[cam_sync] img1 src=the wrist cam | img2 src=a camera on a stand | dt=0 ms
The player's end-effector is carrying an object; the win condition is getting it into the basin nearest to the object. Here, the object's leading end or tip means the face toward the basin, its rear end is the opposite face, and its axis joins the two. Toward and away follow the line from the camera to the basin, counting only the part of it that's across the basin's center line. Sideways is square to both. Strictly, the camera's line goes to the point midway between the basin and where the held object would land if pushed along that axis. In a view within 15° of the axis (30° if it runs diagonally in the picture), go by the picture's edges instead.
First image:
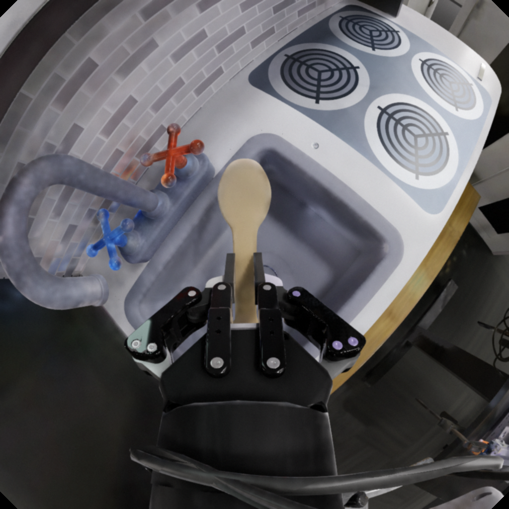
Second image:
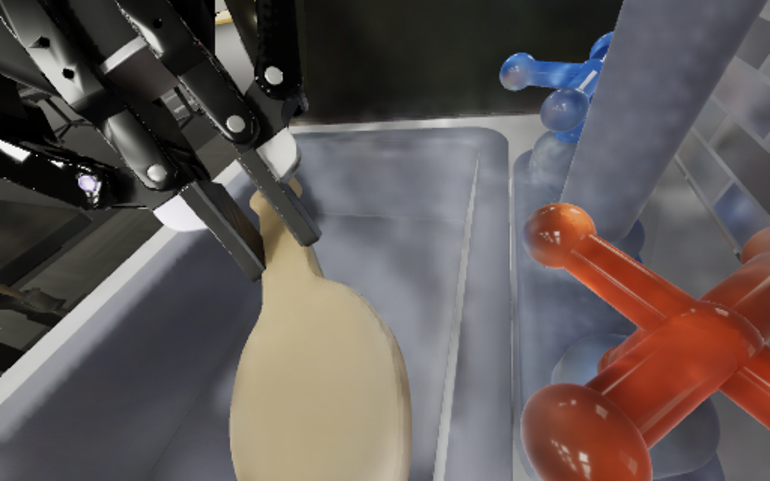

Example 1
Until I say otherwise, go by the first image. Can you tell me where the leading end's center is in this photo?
(248, 255)
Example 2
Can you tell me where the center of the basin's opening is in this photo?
(248, 283)
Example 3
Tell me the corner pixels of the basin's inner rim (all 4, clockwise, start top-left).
(264, 140), (394, 247), (234, 411), (129, 308)
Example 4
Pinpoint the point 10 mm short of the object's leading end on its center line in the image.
(248, 256)
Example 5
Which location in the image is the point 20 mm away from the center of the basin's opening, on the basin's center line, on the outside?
(243, 285)
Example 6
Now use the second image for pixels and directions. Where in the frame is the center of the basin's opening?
(303, 257)
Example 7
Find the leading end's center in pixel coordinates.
(292, 274)
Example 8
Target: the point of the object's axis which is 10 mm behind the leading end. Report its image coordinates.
(276, 257)
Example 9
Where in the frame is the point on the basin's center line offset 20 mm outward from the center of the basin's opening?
(286, 228)
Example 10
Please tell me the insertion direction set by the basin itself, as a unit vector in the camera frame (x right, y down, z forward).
[0.17, 0.68, 0.71]
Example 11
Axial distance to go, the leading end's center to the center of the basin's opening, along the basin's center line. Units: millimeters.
18 mm
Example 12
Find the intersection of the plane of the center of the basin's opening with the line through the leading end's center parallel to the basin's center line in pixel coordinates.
(309, 299)
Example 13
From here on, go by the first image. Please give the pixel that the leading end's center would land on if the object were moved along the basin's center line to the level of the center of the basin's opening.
(251, 255)
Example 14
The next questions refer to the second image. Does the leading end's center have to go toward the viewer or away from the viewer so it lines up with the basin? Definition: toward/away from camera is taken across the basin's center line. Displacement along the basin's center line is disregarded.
away
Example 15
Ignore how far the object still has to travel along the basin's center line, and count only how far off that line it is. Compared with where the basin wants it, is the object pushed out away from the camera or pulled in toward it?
Pulled in
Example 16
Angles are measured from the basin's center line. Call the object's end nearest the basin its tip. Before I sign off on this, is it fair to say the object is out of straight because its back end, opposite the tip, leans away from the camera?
Yes
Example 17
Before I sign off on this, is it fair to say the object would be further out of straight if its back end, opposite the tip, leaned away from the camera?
Yes
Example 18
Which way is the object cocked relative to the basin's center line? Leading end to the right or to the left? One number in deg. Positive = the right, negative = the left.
9.6
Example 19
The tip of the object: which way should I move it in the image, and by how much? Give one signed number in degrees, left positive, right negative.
9.6°
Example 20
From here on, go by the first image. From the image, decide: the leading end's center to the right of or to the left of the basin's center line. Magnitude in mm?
3 mm right
